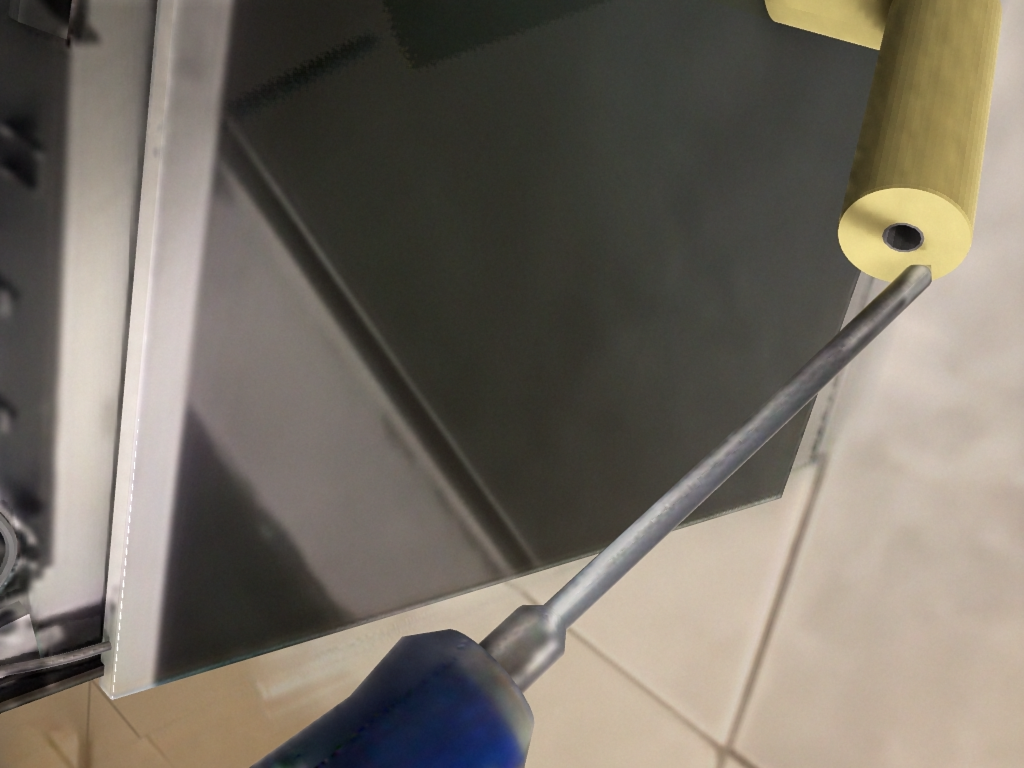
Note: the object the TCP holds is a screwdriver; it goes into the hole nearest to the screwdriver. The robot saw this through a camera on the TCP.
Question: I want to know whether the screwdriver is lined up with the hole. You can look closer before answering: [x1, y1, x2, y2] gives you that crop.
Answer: [730, 140, 1020, 430]
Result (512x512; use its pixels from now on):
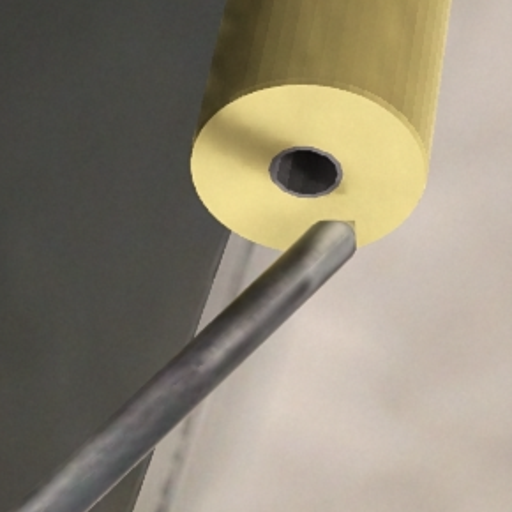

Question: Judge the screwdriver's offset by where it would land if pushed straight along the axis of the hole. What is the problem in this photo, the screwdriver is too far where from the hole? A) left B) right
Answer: B

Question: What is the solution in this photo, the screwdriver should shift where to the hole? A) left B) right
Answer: A

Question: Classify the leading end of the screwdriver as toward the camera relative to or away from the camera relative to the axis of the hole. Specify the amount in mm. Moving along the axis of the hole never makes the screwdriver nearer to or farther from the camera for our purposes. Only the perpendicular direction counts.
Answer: away, 2.2 mm

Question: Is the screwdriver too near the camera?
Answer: No
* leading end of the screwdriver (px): (354, 219)
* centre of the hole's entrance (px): (305, 172)
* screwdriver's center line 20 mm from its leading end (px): (208, 362)
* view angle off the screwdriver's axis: 46 degrees
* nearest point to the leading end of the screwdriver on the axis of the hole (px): (301, 192)
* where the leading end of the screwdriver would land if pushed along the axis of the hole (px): (357, 199)
